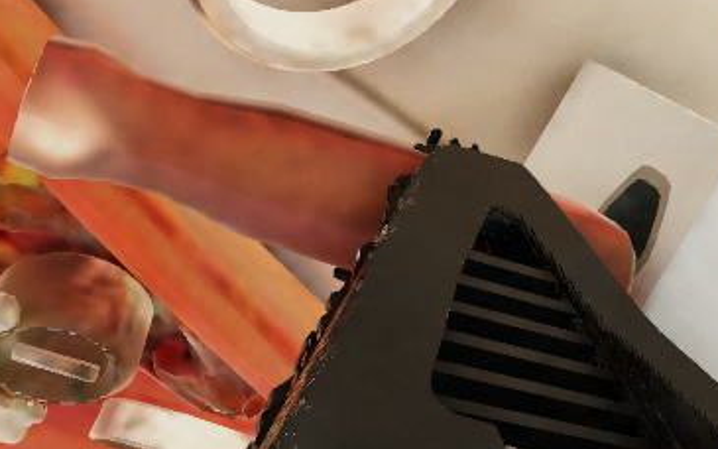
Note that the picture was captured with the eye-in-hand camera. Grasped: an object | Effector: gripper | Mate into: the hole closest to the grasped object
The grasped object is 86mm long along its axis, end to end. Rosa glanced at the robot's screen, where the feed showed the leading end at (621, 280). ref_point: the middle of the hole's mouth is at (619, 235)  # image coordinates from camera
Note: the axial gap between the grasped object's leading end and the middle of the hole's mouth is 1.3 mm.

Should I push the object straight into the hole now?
Not yet. Swing the object's tail end 9° toward the top of the picture, pivoting on its leading end. Shift the object 6.2 mm toward the top of the picture and 10.8 mm to the far side. Then push it straight in.

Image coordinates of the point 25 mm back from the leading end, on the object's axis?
(472, 234)

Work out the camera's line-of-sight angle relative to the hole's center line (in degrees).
65°

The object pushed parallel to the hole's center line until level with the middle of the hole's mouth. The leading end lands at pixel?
(627, 284)

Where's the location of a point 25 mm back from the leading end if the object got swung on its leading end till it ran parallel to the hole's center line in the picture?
(483, 207)

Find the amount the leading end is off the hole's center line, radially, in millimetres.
12.5 mm
